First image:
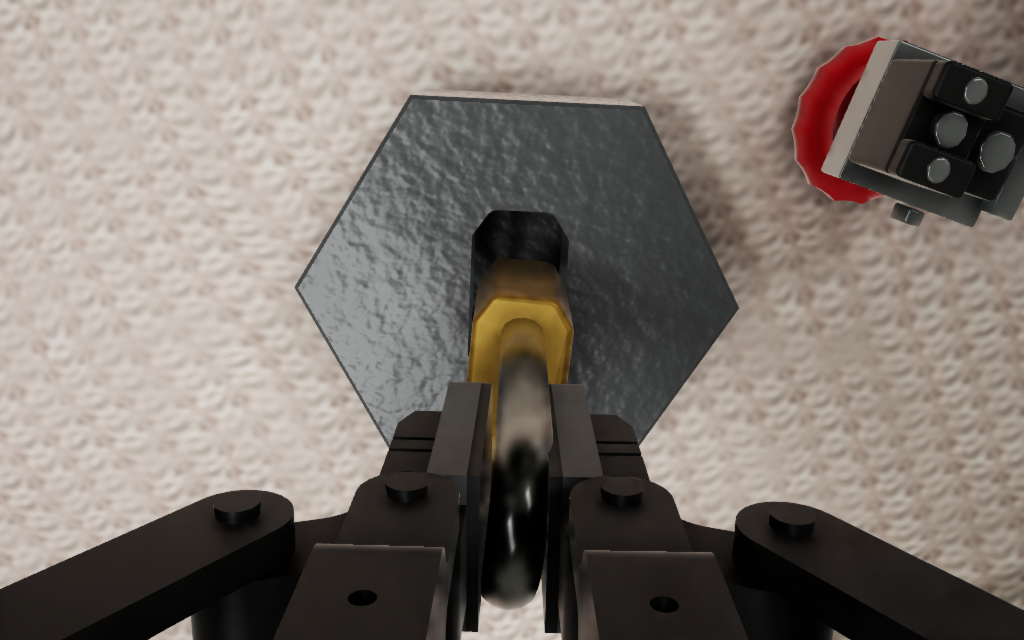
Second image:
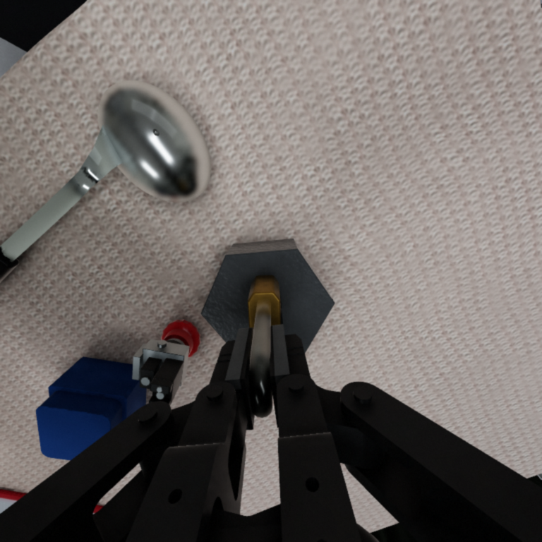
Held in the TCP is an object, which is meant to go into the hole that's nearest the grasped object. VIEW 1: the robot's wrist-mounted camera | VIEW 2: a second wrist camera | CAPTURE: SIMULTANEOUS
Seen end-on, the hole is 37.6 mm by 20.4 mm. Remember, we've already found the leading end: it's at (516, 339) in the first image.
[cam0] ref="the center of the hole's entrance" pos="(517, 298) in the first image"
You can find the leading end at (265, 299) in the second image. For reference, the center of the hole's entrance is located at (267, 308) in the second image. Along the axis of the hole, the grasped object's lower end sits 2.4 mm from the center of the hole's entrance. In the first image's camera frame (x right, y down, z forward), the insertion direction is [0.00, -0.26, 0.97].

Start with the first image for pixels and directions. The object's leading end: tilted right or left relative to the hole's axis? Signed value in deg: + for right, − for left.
0

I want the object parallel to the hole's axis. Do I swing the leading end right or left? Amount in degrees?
0°

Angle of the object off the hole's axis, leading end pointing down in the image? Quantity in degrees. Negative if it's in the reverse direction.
-1

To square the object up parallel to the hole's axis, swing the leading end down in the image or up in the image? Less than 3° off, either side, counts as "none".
none

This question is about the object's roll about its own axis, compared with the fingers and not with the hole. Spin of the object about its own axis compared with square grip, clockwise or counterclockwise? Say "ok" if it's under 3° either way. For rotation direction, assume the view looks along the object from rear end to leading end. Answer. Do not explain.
clockwise

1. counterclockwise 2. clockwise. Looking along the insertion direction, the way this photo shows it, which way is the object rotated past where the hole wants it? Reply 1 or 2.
2

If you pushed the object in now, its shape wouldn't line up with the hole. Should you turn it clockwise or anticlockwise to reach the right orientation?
Turn it anticlockwise.

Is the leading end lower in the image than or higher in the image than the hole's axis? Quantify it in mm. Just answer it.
lower, 8 mm
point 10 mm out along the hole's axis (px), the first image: (517, 310)
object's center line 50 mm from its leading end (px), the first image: (515, 430)
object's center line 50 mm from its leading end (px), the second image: (263, 339)
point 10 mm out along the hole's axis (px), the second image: (266, 315)
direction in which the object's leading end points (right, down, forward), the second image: [0.00, -0.29, 0.96]
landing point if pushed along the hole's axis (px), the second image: (265, 298)
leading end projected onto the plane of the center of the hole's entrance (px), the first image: (516, 336)
